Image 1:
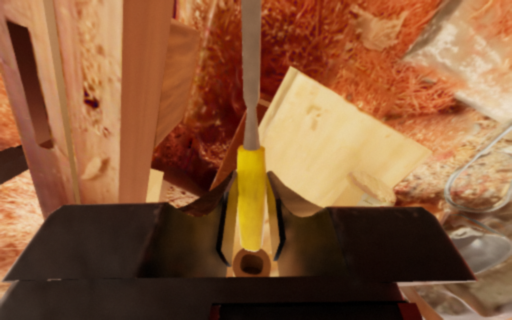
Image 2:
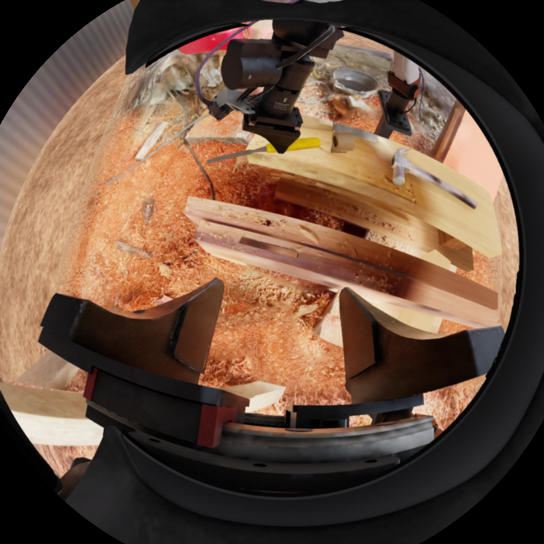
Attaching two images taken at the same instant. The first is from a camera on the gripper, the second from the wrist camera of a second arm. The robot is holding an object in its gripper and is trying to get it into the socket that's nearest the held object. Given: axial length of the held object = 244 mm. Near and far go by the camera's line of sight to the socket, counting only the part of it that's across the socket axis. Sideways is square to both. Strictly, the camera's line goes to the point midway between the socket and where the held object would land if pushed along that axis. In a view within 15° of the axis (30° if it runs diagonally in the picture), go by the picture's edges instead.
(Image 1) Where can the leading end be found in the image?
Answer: x=251, y=245
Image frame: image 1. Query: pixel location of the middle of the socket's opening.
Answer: x=251, y=264
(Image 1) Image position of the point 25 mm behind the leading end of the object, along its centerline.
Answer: x=251, y=229
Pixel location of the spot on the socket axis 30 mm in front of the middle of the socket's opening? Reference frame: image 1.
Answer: x=251, y=249
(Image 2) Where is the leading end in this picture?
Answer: x=320, y=142
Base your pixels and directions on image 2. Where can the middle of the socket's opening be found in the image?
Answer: x=335, y=141
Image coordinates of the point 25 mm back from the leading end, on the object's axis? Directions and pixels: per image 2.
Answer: x=308, y=143
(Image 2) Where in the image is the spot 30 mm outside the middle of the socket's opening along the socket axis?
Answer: x=321, y=141
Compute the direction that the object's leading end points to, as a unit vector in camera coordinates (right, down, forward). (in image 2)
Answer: [0.99, -0.14, -0.10]
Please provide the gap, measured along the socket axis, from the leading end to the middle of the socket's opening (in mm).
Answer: 32.5
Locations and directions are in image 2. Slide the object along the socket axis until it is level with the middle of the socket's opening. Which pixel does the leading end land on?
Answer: x=334, y=142
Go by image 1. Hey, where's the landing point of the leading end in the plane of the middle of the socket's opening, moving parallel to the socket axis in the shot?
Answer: x=251, y=261
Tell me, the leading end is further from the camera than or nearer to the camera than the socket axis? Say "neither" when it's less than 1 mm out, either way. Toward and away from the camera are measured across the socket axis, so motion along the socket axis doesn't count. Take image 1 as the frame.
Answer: Further
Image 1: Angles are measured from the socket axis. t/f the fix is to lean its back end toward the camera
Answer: true
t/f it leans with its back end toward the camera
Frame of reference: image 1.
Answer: false
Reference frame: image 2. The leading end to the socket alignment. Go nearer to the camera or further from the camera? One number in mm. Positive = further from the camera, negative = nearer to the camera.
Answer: -1.6
